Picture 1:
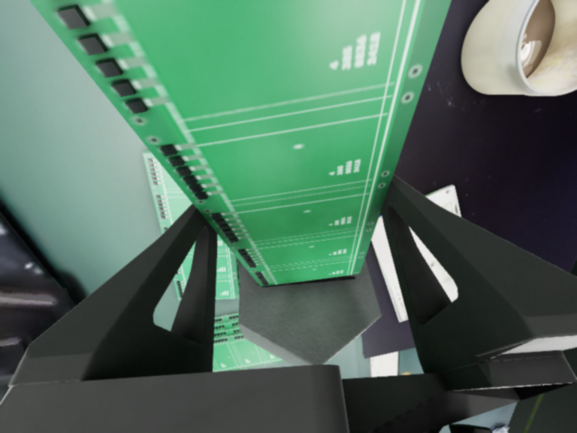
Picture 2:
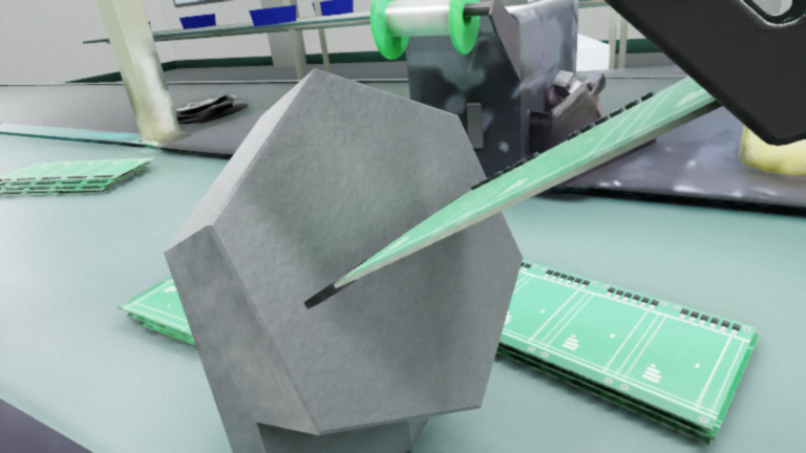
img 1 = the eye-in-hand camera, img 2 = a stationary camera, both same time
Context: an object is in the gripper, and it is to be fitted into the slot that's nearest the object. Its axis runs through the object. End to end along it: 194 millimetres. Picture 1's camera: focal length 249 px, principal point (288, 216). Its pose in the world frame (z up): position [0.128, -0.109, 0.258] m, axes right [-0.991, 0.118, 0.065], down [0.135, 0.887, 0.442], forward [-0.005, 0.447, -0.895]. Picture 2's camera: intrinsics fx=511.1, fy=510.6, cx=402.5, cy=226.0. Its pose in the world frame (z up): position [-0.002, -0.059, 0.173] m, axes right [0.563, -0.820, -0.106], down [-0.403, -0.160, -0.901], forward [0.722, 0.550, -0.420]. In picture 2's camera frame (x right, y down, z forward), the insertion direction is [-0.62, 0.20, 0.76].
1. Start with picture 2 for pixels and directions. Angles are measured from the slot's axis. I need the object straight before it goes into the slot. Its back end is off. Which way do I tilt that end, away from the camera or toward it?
Toward the camera.
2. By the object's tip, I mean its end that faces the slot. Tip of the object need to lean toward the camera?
No
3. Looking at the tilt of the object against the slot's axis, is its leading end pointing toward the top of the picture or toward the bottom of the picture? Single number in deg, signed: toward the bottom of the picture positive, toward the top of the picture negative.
8
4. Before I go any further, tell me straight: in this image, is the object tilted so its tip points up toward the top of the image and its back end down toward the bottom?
No
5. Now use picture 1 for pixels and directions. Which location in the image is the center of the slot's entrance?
(306, 280)
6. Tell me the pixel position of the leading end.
(309, 279)
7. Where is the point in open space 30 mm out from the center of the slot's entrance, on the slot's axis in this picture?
(310, 263)
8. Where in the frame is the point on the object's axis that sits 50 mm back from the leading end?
(304, 255)
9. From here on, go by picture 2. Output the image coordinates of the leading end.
(414, 230)
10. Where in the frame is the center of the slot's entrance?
(402, 244)
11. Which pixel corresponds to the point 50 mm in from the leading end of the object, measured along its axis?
(550, 161)
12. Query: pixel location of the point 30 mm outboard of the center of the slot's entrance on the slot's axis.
(466, 226)
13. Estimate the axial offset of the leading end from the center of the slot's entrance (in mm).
9.5 mm
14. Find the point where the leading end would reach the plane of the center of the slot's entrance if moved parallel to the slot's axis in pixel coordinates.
(396, 235)
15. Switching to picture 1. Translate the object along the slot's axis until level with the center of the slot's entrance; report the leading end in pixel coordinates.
(308, 284)
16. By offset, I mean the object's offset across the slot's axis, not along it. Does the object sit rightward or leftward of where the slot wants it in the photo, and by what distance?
Rightward, 1.8 mm
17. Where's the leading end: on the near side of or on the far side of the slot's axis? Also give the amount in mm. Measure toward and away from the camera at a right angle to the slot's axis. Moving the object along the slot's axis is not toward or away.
near side, 3.3 mm
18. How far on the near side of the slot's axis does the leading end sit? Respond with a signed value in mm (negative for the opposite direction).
3.3
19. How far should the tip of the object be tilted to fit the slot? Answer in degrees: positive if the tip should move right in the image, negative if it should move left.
-8°
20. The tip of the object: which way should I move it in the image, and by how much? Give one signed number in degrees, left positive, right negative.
8°
